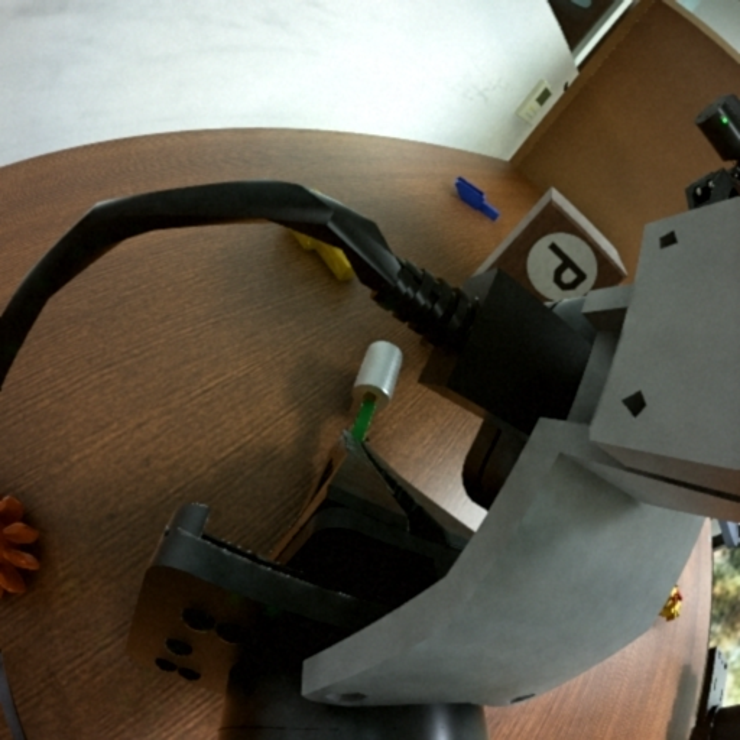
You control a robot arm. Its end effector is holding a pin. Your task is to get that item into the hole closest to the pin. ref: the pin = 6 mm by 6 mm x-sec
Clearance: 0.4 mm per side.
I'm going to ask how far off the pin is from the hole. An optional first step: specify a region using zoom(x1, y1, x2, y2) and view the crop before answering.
zoom(300, 350, 450, 500)
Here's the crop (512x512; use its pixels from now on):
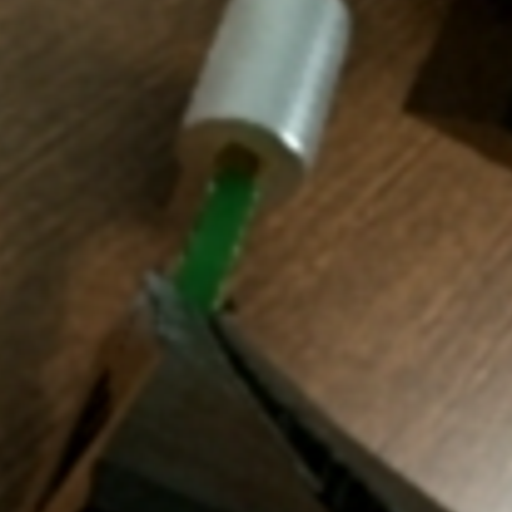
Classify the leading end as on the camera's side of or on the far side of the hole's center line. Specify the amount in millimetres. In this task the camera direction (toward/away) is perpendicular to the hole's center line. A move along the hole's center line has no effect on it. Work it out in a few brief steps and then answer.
Leading end at (237, 178), hole at (240, 162)
Gap along the axis ≈ 0.2 mm
Pushed straight in, it lands at (237, 177)
Its miss has a component of 14.9 px away from the camera
Scale that way ≈ 4.57 px/mm
Offset = 14.9 / 4.57 = 3.3 mm
So: Far side, 3.3 mm
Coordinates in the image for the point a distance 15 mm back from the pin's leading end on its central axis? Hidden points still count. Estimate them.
(202, 269)
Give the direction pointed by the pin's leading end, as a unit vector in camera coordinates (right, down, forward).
[0.29, -0.74, 0.61]
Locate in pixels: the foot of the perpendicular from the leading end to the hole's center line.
(240, 164)
